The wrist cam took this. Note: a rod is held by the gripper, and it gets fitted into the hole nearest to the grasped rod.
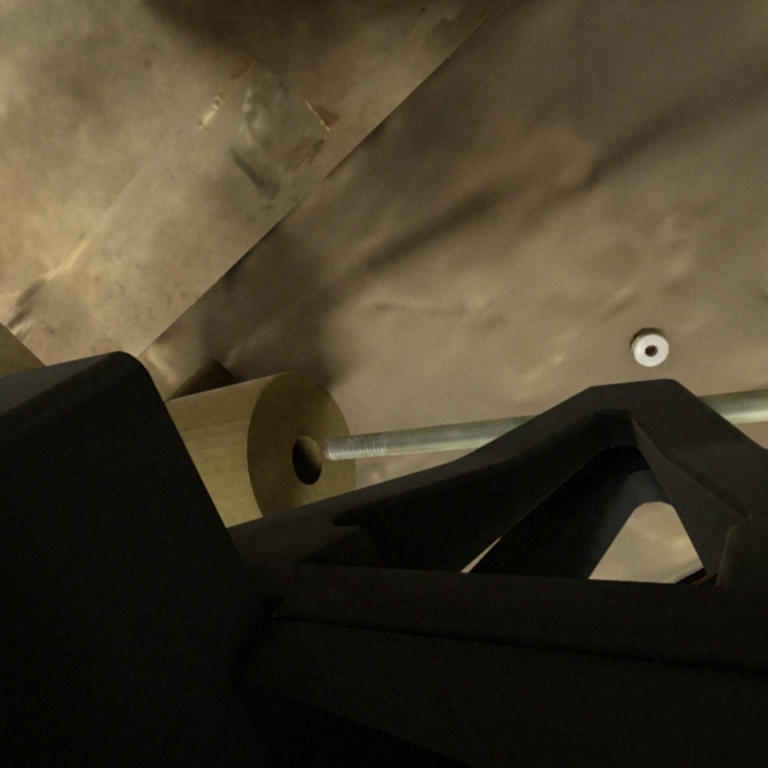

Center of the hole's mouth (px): (307, 460)
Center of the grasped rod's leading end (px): (323, 449)
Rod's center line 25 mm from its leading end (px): (432, 438)
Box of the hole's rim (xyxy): [292, 436, 322, 484]
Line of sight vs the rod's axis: 55 degrees
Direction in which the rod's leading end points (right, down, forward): [-0.86, 0.13, 0.49]
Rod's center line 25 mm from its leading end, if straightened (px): (431, 432)
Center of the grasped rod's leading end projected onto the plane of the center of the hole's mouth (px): (307, 452)
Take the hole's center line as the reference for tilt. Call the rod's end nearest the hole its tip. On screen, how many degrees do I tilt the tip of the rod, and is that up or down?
3°, down
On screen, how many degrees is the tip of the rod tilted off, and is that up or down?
3°, up
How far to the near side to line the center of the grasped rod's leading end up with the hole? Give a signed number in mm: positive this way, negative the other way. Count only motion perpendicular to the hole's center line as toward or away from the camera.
0.5
